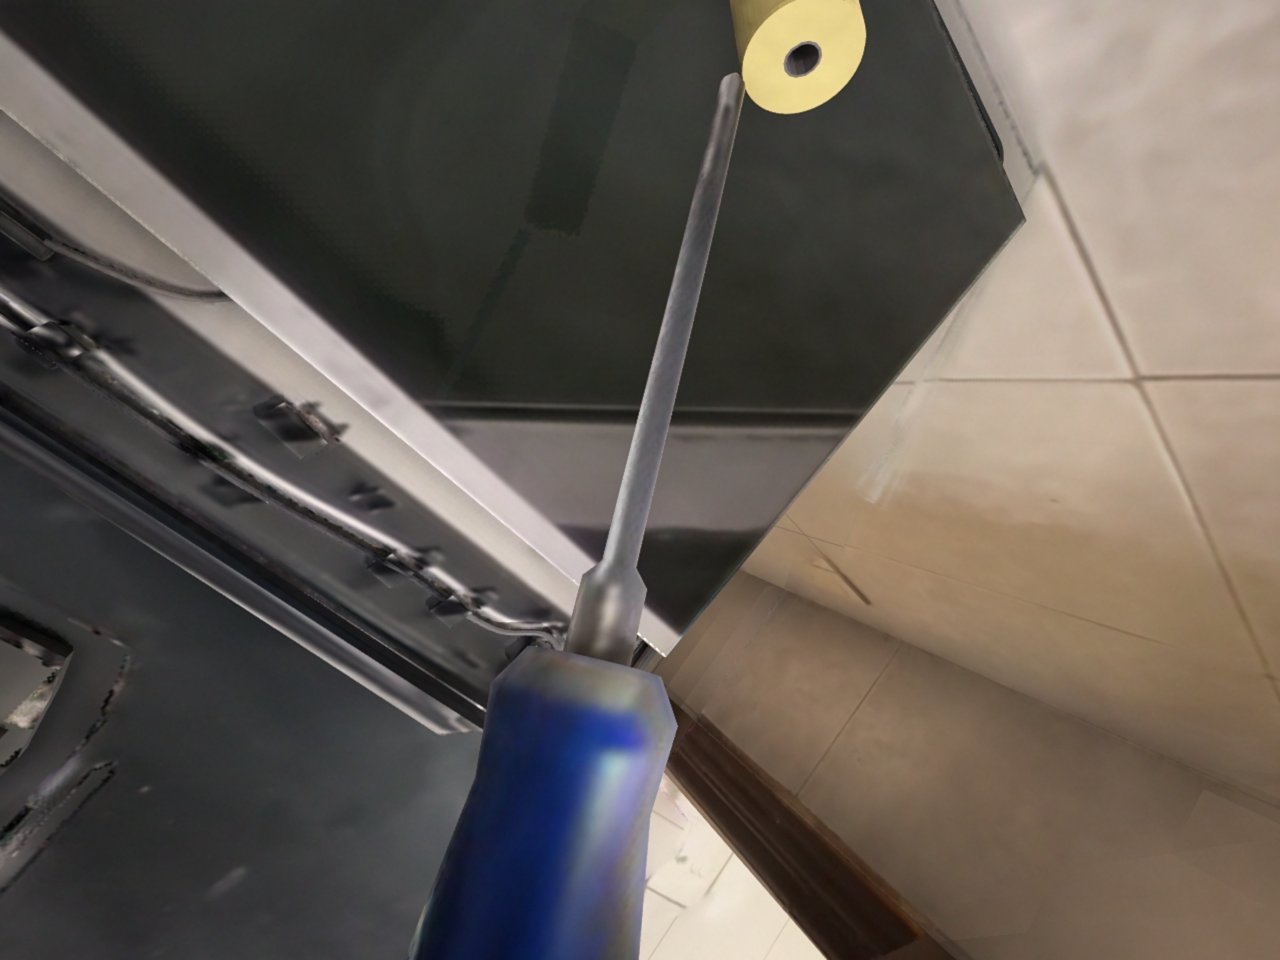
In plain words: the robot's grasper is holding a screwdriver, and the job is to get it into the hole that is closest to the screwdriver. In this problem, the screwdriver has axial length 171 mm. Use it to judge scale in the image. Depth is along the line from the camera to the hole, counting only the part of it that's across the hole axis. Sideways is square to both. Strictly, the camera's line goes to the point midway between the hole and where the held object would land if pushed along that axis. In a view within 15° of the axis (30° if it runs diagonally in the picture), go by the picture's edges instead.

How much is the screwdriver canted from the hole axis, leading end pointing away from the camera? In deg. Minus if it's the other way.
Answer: 6
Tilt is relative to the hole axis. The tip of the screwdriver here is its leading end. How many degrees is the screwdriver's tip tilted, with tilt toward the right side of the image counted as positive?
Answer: 14°
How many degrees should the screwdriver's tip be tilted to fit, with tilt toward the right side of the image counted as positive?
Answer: -14°
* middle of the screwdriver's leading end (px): (735, 72)
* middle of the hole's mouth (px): (802, 59)
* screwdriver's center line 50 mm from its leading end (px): (672, 360)
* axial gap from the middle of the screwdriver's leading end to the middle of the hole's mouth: 1 mm
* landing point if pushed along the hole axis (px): (735, 68)
